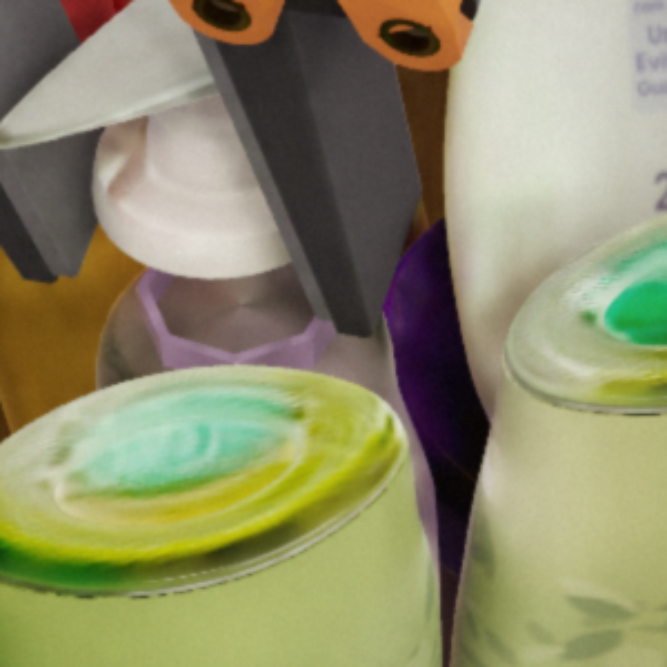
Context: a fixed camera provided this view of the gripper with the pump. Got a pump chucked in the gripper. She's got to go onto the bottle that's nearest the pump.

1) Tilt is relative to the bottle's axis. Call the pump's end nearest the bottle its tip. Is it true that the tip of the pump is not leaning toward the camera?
No
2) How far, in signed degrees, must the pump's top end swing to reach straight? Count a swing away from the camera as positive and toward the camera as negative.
-2°
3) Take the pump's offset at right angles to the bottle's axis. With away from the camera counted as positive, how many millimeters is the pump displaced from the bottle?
-1 mm
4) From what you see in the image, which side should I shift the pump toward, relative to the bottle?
The right
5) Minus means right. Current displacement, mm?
1 mm
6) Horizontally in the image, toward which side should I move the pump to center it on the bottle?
The right.
